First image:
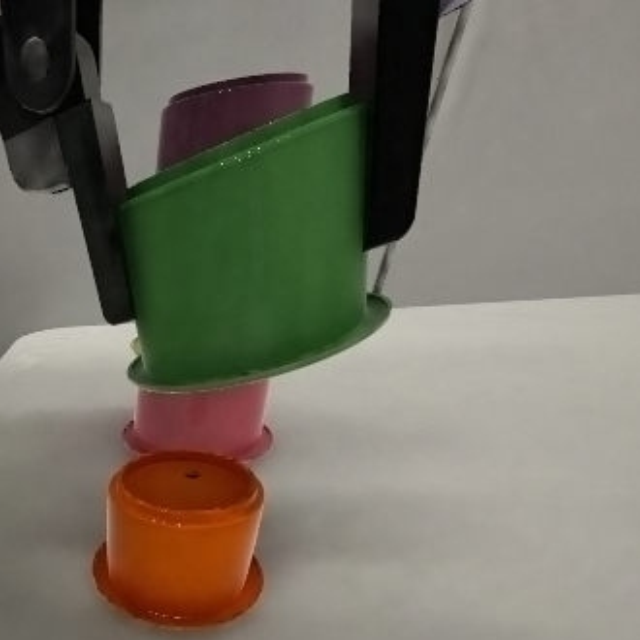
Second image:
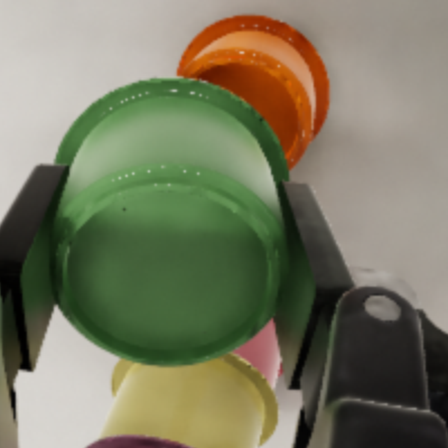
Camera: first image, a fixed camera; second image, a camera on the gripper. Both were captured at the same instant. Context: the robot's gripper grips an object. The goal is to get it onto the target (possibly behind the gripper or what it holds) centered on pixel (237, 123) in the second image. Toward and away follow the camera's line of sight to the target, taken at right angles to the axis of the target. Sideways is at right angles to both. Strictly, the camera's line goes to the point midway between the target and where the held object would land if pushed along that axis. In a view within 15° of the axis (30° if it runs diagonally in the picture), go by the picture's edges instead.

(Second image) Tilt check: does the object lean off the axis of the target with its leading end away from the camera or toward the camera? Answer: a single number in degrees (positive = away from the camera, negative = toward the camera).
7

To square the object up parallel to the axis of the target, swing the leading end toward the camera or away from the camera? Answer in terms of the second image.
Toward

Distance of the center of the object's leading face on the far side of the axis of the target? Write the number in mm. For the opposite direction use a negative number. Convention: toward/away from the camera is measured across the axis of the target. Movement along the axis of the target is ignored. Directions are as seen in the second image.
10

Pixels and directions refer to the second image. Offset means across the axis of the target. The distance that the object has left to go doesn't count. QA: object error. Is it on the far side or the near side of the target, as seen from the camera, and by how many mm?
Far side, 10 mm

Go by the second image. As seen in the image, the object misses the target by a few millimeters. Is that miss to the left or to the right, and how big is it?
To the left, 7 mm

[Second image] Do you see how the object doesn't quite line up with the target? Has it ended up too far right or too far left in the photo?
It's ended up too far left.

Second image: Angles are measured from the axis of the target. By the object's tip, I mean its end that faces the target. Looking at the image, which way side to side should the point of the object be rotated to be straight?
Right
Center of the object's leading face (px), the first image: (244, 346)
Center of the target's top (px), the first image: (184, 477)
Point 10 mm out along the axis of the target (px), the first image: (188, 442)
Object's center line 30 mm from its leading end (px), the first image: (231, 190)
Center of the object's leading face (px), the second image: (170, 191)
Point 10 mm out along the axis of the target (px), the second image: (231, 136)
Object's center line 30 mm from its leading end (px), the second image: (167, 264)
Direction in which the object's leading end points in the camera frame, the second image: [0.08, -0.50, 0.86]
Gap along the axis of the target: 31 mm
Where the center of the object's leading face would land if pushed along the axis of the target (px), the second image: (199, 142)
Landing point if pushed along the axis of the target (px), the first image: (223, 467)

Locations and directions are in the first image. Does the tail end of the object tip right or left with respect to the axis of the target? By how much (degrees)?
Left, 14 deg

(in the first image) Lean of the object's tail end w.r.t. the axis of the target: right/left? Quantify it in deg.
Left, 14 deg
